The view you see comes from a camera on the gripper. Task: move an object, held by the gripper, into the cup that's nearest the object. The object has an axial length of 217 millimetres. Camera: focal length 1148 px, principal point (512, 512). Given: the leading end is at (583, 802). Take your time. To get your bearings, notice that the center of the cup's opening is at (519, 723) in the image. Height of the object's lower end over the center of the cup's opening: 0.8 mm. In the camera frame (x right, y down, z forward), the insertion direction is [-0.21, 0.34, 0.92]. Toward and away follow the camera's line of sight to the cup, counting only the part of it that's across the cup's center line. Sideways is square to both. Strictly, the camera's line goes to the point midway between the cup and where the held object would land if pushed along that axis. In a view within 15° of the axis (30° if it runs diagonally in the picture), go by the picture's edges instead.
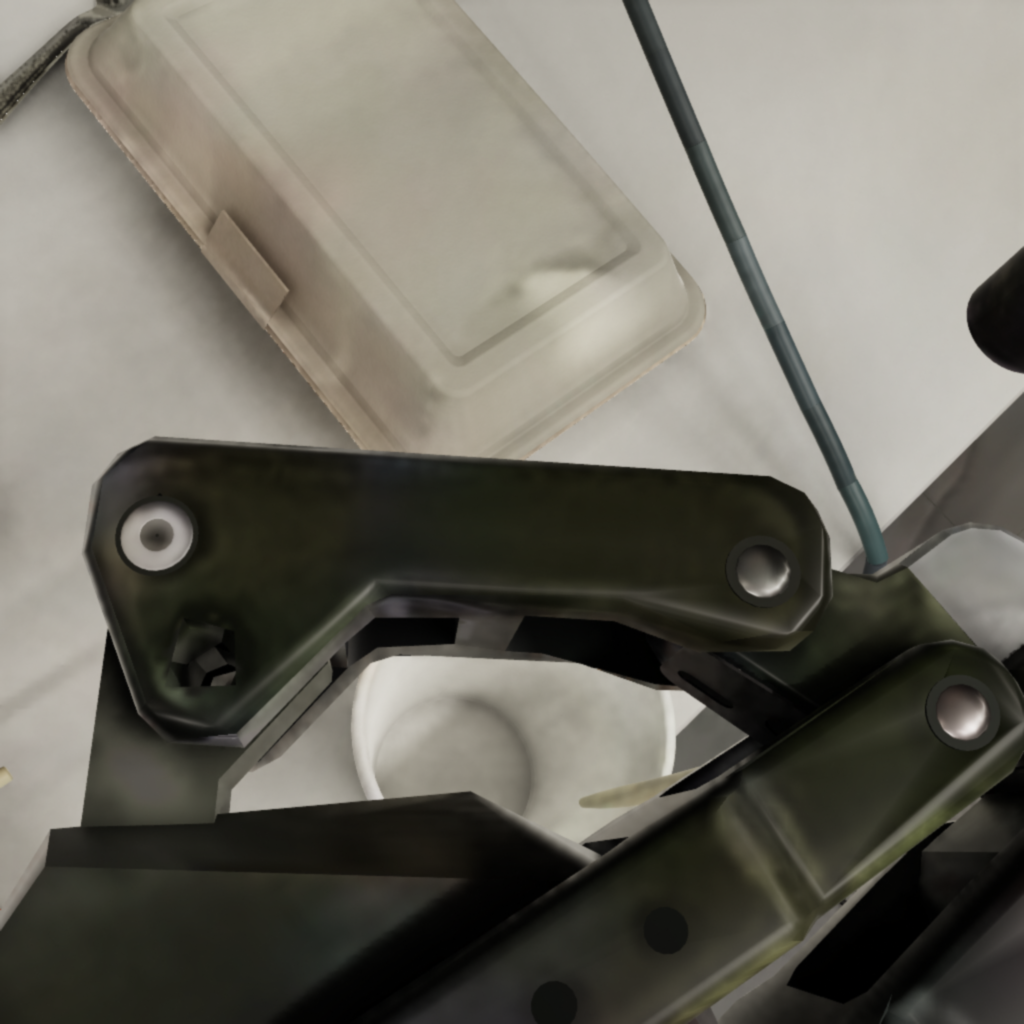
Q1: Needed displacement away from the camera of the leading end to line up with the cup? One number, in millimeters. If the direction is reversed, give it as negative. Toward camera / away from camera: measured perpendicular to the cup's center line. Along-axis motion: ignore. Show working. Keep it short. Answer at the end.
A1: Leading end at (583, 802), cup at (519, 723)
Gap along the axis ≈ 0.8 mm
Pushed straight in, it lands at (582, 803)
Its miss has a component of 16.2 px farther from the camera
Scale that way ≈ 3.61 px/mm
Offset = 16.2 / 3.61 = 4.5 mm
Final answer: -4.5
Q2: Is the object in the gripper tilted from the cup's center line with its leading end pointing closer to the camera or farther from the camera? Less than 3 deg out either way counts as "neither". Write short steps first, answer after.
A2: Leading end at (583, 802)
50 mm back along its center line: (645, 781)
If it were straight, that would be at (642, 779)
The difference has a component of 1.1 px farther from the camera
At about 4.2 px/mm, that's 1.1 / 4.2 = 0.3 mm
Its tail end leans asin(0.3 / 50) = 0° that way
Final answer: neither
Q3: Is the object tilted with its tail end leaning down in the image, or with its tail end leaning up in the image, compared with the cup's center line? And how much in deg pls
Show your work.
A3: Leading end at (583, 802)
50 mm back along its center line: (645, 781)
If it were straight, that would be at (642, 779)
The difference has a component of 3.7 px down in the image
At about 4.59 px/mm, that's 3.7 / 4.59 = 0.8 mm
Its tail end leans asin(0.8 / 50) = 1° that way, so its leading end points up in the image
Final answer: 1 deg down
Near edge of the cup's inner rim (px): (382, 799)
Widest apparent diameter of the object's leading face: 11 px
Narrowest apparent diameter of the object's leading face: 10 px
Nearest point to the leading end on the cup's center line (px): (519, 722)
